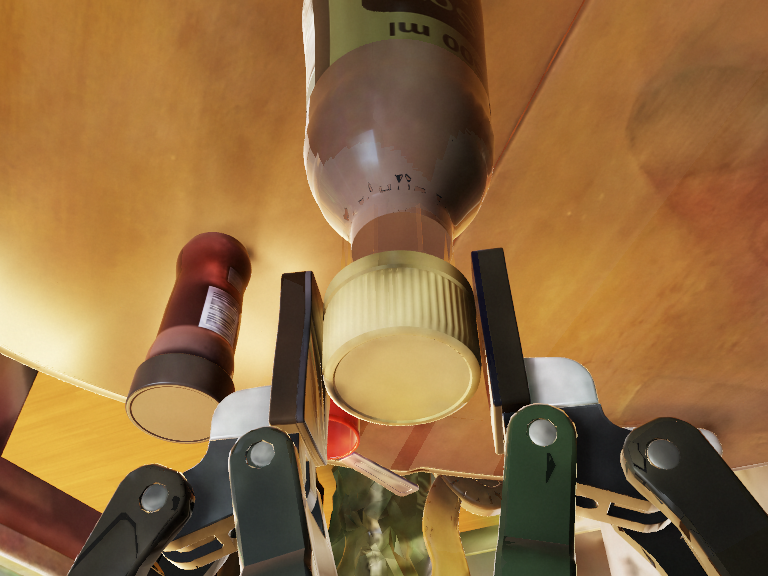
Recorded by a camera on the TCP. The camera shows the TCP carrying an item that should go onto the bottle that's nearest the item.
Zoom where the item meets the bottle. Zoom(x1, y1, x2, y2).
zoom(290, 210, 560, 480)
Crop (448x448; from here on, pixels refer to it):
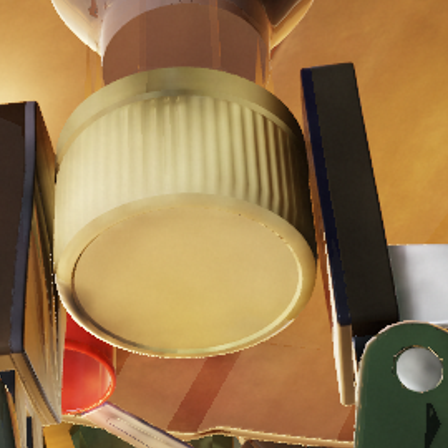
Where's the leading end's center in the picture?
(180, 161)
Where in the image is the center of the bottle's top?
(180, 137)
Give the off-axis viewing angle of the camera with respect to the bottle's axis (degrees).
44°
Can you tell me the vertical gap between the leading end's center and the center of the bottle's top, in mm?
7.5 mm
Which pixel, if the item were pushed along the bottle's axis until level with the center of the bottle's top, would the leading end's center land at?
(180, 122)
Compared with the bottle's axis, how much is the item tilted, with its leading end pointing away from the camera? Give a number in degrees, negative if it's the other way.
-1
